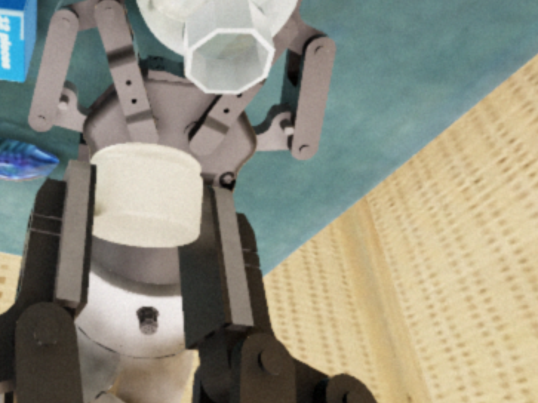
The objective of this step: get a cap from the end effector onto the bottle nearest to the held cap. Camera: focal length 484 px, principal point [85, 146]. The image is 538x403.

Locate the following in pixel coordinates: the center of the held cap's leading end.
[145, 166]
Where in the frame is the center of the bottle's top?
[228, 63]
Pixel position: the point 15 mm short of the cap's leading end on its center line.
[141, 218]
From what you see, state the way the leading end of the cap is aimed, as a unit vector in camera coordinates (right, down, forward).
[0.12, -0.90, 0.42]
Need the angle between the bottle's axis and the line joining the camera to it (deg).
40.3°
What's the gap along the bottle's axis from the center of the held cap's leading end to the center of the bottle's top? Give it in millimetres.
29.2 mm
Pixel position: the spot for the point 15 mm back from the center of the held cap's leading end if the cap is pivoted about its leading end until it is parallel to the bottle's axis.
[144, 212]
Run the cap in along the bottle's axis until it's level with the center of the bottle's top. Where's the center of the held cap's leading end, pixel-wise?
[146, 93]
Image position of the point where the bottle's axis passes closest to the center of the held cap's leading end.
[240, 138]
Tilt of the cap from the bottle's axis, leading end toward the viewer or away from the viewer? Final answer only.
toward
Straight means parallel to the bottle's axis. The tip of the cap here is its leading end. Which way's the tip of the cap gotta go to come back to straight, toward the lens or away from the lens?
Away
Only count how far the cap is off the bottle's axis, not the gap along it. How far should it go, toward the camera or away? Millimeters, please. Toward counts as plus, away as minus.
+9.2 mm
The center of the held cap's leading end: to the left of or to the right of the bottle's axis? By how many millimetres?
left, 24.8 mm
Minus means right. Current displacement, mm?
24.8 mm
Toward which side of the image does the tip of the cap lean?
Right
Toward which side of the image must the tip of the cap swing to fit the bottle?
Left
